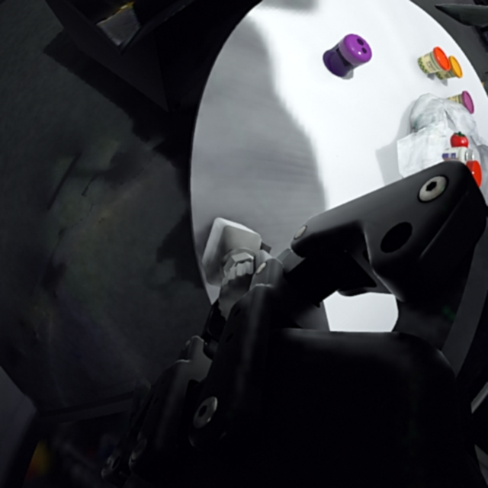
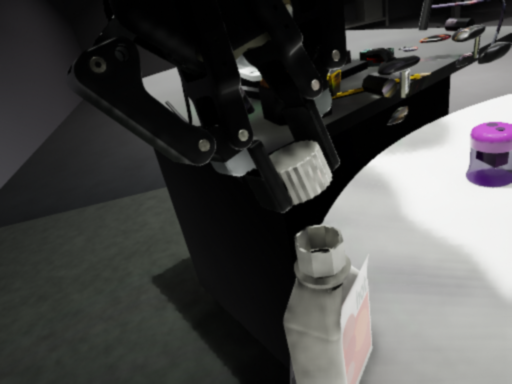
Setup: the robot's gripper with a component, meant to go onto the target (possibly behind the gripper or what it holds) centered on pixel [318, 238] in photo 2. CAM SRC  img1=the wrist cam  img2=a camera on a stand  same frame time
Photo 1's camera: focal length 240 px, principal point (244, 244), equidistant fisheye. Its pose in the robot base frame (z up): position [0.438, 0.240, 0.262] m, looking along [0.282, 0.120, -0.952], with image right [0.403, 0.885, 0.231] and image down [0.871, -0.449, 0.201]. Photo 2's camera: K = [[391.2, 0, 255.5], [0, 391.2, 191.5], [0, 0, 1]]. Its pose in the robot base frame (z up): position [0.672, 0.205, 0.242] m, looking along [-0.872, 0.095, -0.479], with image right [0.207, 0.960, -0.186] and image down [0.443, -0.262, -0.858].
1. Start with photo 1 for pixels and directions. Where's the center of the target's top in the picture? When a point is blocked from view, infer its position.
(246, 277)
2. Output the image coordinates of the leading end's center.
(250, 289)
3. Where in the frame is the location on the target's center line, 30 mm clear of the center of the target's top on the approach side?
(259, 294)
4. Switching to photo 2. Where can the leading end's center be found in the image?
(302, 186)
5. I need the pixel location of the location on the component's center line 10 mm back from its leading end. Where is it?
(294, 170)
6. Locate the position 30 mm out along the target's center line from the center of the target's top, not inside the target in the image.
(312, 191)
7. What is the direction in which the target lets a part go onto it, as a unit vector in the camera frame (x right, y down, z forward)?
[0.19, 0.86, 0.48]
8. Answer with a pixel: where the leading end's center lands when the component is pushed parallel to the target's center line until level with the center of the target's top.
(309, 234)
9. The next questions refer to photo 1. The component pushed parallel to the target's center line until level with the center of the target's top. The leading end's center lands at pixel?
(239, 272)
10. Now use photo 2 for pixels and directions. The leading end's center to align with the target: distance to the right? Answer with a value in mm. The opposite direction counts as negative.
4.6
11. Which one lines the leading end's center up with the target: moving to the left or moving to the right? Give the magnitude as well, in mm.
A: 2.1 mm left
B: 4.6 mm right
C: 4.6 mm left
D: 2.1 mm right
B
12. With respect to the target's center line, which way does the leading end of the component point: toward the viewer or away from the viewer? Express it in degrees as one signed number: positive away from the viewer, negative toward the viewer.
-3
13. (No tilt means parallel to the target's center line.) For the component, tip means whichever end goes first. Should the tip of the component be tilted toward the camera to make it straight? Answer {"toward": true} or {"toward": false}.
{"toward": false}
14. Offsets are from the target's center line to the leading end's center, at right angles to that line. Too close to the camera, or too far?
Too far.
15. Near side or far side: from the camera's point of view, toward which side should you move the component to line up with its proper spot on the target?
Near side
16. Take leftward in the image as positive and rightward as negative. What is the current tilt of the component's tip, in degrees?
-15°
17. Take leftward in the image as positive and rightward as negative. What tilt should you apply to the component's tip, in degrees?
15°
